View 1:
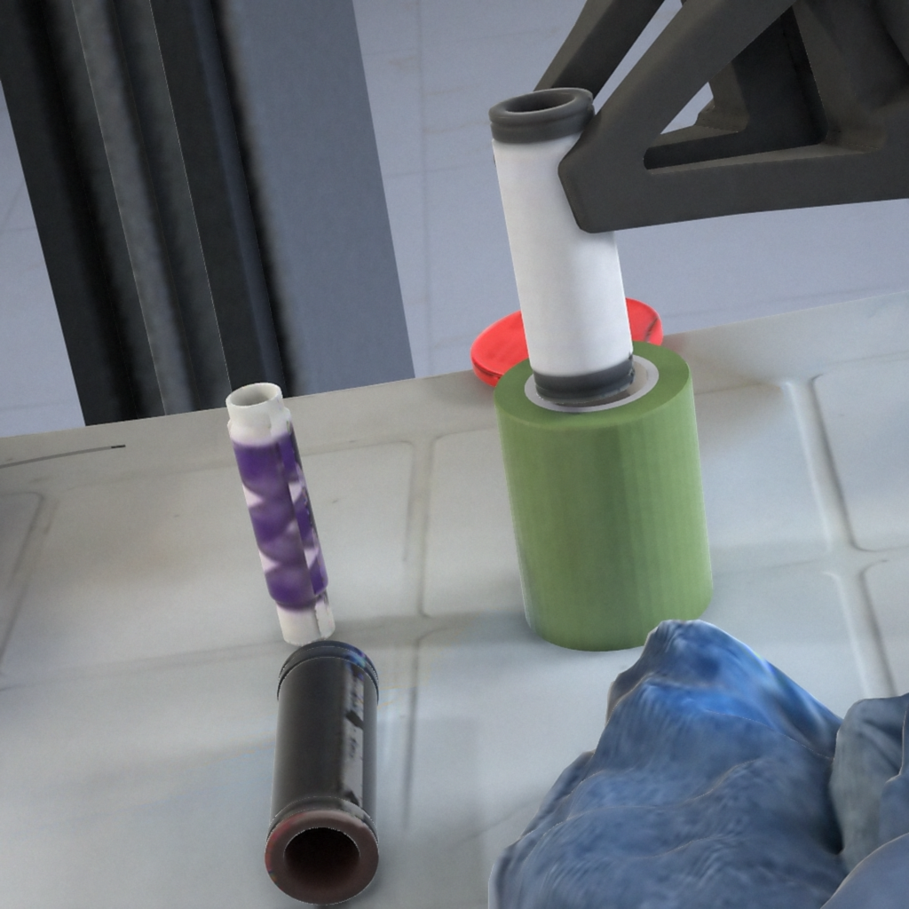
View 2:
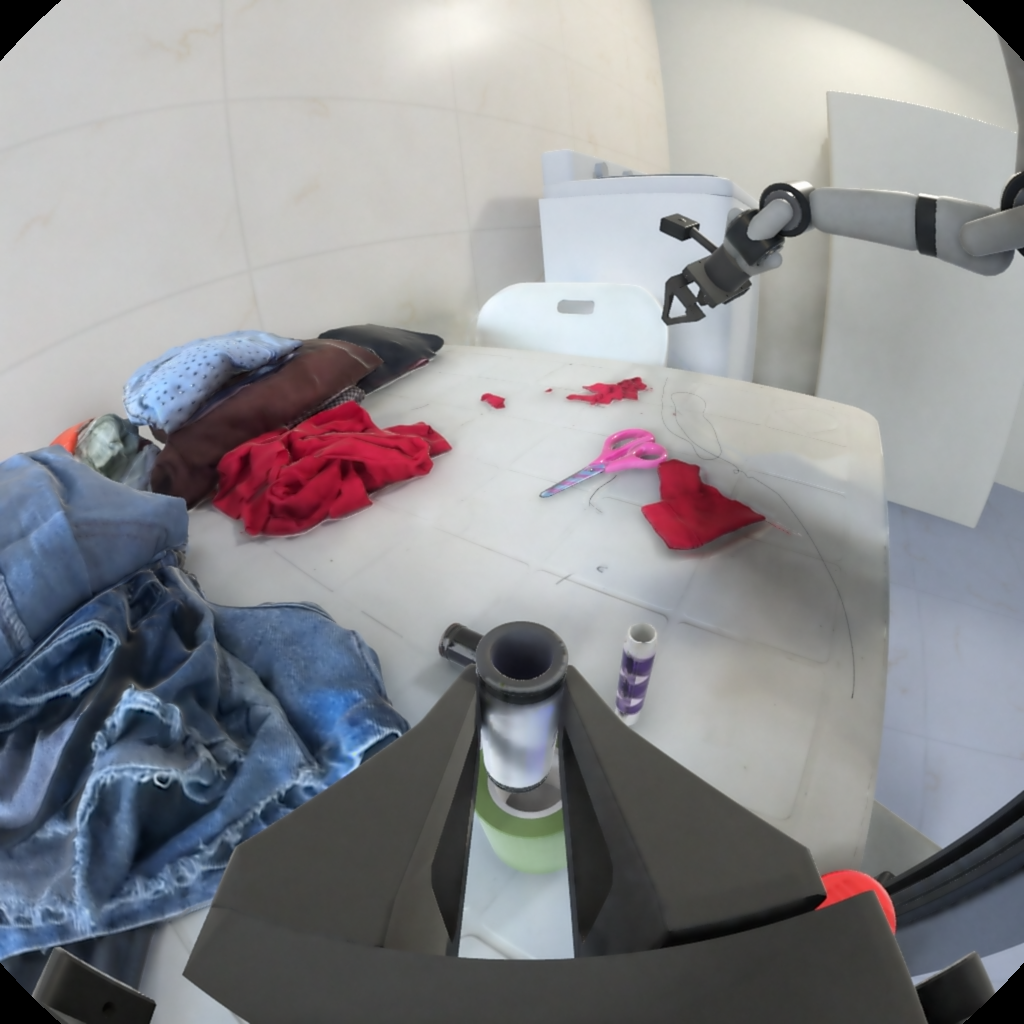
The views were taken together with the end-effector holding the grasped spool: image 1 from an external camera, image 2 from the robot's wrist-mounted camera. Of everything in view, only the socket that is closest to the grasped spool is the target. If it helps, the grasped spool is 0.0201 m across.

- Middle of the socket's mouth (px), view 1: [591, 381]
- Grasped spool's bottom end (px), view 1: [586, 384]
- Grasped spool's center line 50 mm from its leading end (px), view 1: [545, 137]
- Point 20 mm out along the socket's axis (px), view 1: [579, 289]
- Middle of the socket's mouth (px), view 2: [531, 778]
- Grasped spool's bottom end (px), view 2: [518, 765]
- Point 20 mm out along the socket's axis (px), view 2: [527, 749]
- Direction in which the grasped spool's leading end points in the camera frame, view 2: [0.00, 0.82, 0.57]
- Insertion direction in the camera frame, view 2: [0.09, 0.83, 0.55]
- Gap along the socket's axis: 2.0 mm
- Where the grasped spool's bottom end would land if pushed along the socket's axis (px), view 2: [518, 768]
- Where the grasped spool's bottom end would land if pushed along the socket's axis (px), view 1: [587, 393]
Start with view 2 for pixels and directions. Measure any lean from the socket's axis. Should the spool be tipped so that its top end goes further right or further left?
left
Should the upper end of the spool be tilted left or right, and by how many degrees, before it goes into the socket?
Left, 5 degrees
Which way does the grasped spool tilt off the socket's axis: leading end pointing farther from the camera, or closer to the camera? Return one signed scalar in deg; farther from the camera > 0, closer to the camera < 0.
2
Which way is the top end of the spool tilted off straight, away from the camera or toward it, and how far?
Toward the camera, 2 degrees
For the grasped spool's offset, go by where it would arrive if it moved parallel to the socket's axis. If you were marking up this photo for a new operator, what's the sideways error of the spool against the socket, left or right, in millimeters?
Left, 3.3 mm
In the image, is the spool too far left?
Yes
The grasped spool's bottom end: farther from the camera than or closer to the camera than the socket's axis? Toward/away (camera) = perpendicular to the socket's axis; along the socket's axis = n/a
Farther
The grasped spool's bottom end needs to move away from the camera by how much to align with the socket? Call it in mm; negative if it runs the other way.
-4.5
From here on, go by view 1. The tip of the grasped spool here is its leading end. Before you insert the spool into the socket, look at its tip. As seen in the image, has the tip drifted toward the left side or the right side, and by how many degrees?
The right side, 2 degrees
